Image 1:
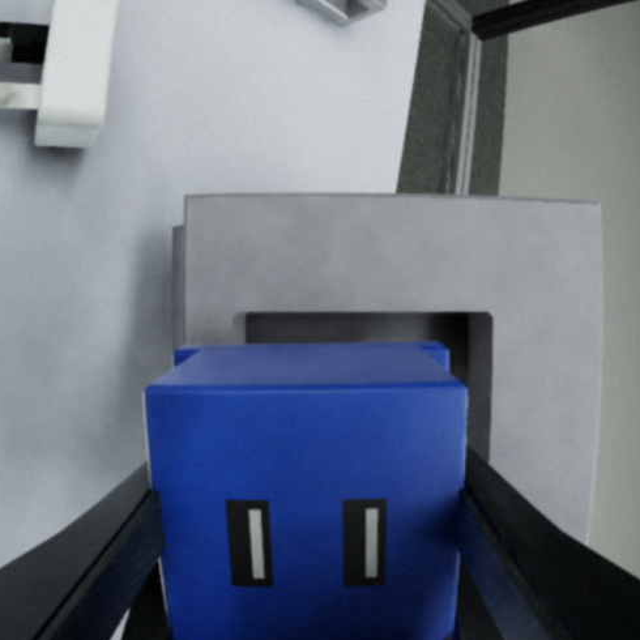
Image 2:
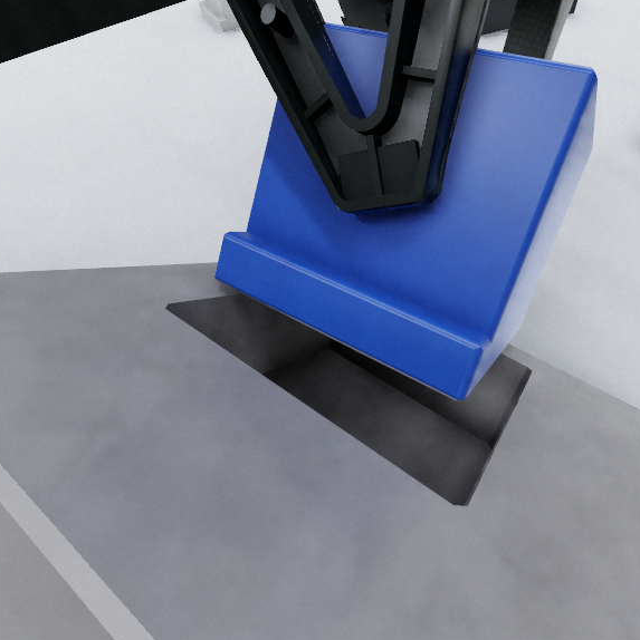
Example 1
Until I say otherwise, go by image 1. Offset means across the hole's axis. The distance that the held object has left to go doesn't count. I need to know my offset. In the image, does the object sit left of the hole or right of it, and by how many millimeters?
Left of it, 11.0 mm
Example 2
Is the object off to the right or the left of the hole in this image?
The left
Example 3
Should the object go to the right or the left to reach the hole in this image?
The right
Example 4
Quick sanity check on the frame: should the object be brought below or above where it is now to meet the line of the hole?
Above
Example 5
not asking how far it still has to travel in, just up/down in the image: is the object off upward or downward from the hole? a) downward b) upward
a
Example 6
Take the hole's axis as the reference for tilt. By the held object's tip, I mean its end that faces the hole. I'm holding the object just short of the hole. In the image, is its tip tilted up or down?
Up
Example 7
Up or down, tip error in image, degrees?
Up 3°
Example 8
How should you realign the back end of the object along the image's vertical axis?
Tilt it up
